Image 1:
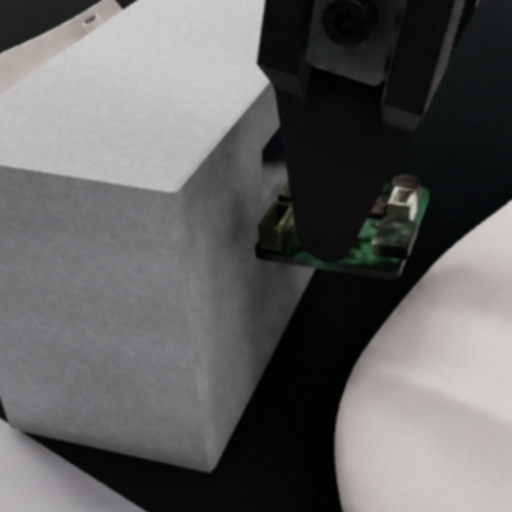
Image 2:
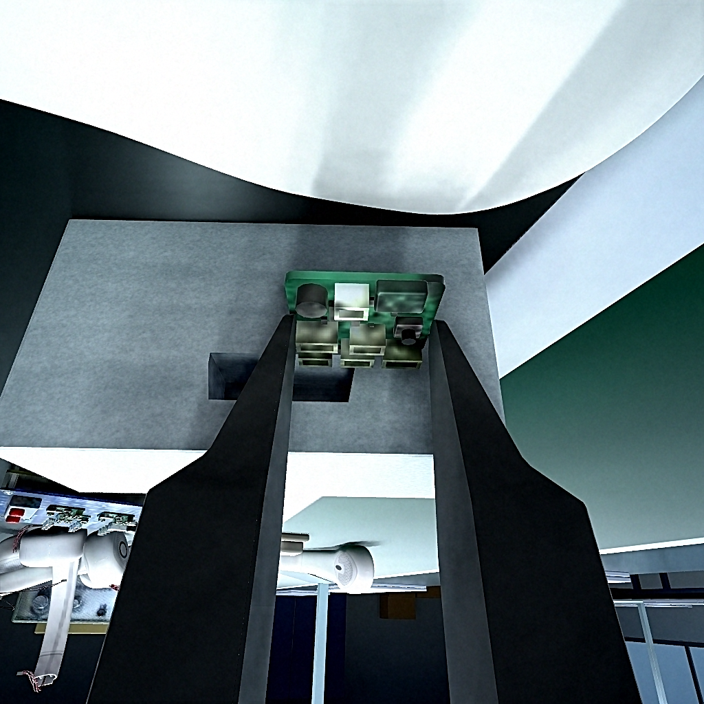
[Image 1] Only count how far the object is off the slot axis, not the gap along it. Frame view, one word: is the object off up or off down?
down
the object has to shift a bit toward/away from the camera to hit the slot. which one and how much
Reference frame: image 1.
away, 10.9 mm
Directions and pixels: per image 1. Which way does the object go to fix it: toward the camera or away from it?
Away from the camera, 10.9 mm.
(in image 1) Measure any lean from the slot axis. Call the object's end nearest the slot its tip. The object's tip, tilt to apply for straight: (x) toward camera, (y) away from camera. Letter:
x
